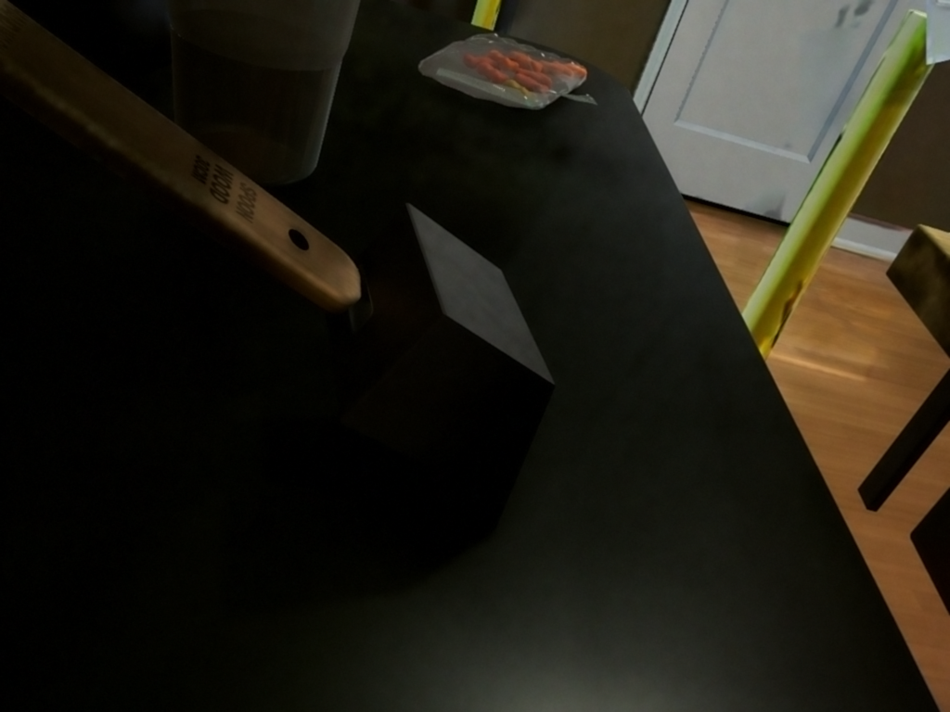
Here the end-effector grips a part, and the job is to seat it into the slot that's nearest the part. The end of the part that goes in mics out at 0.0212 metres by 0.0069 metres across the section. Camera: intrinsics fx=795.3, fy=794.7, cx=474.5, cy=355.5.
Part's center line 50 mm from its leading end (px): (180, 169)
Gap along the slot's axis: 1 mm
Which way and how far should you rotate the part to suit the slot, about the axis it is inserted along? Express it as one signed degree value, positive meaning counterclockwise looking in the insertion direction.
+8°
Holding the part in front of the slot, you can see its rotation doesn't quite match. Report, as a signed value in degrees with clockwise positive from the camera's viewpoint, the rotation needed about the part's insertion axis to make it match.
-8 degrees
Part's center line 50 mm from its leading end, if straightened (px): (169, 182)
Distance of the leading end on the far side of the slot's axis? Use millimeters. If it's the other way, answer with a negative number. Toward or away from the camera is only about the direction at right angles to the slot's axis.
0
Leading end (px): (353, 294)
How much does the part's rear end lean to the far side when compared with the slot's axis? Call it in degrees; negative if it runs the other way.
-2
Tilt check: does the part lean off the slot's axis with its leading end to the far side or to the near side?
Far side
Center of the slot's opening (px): (357, 297)
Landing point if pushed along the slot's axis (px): (357, 297)
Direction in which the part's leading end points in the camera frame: [0.65, 0.49, 0.58]
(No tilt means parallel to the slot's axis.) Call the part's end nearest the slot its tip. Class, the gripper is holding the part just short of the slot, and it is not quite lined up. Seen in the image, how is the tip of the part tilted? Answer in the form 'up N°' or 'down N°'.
down 4°
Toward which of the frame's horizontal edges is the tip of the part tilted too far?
Toward the bottom edge
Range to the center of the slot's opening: 20.1 cm
